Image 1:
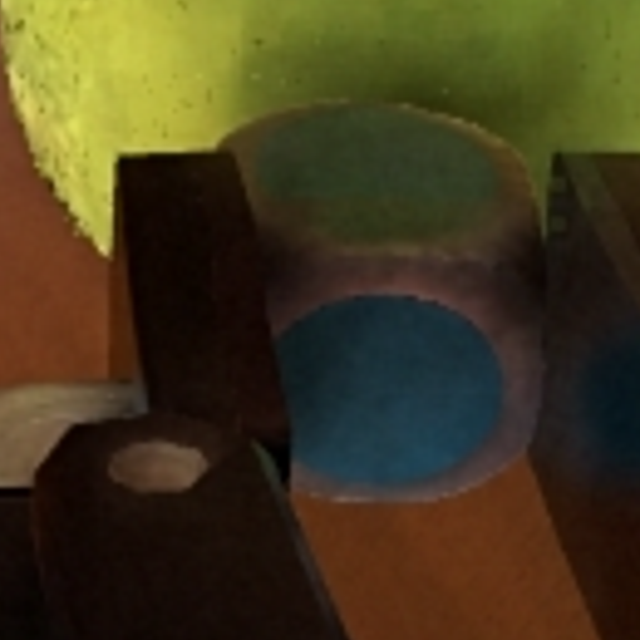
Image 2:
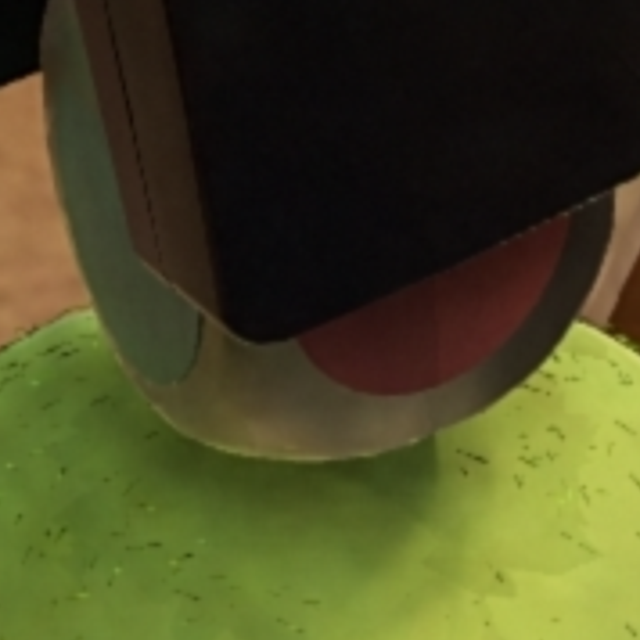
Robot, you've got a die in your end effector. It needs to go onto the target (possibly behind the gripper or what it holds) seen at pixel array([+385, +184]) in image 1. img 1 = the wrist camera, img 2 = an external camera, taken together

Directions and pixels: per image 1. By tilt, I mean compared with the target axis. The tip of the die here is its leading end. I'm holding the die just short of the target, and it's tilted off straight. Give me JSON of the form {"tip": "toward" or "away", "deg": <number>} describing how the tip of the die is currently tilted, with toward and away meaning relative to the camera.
{"tip": "away", "deg": 2.7}
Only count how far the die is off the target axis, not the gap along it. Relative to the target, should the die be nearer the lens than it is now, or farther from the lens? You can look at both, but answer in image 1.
Farther
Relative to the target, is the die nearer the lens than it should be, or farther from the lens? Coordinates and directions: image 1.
Nearer
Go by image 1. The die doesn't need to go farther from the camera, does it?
Yes, it does.
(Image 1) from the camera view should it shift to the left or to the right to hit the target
to the right
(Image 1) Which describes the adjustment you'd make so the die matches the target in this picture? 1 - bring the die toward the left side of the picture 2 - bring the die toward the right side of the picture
2
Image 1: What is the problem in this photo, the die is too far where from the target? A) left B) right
A
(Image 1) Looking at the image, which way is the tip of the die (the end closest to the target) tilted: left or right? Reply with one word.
left
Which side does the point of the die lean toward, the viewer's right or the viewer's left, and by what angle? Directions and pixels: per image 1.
The viewer's left, 10.8°
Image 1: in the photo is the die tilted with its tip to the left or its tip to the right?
left
